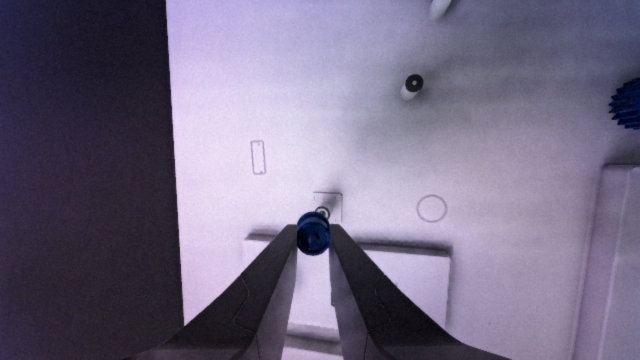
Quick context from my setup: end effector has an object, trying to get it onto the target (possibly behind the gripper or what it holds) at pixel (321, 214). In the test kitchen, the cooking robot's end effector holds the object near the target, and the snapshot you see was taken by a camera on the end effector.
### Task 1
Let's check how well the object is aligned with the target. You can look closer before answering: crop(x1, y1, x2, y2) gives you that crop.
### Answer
crop(260, 170, 360, 270)
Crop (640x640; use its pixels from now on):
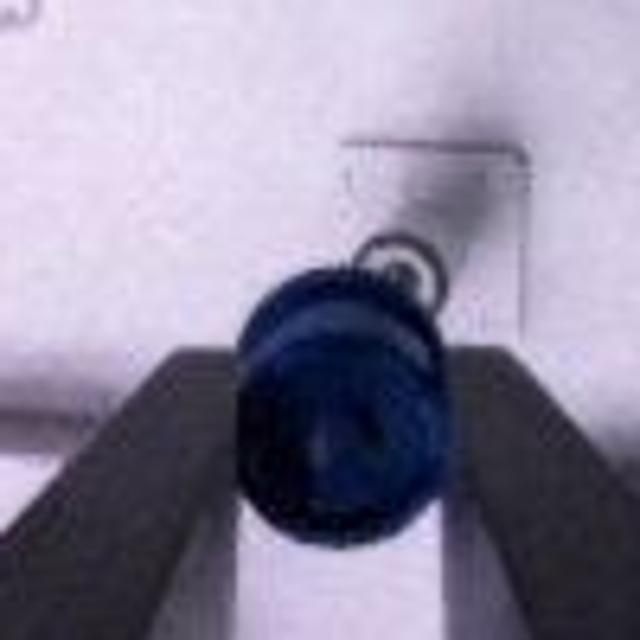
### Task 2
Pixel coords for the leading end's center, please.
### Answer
(340, 367)
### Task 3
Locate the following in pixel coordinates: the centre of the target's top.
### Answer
(395, 287)
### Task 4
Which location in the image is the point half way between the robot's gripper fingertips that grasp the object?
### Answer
(320, 416)
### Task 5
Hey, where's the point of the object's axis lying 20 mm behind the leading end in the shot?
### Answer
(340, 476)
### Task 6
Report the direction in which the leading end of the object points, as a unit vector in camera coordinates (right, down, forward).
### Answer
[-0.03, -0.11, 0.99]
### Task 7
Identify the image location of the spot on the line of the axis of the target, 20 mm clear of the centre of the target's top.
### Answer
(342, 361)
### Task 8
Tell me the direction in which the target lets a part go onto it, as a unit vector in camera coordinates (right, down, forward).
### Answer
[0.19, -0.11, 0.98]
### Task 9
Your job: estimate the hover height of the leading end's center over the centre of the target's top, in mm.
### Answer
20 mm
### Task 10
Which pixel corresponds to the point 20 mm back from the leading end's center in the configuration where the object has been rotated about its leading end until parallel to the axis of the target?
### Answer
(264, 475)
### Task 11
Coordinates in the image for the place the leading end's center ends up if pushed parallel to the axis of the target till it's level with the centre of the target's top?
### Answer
(393, 292)
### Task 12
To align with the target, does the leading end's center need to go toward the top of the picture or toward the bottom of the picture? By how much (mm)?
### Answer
0 mm
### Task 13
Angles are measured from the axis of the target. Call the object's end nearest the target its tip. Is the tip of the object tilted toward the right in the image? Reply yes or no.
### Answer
no
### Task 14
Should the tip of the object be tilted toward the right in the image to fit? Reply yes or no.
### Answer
yes
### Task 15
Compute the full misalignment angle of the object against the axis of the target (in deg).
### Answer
12.3°
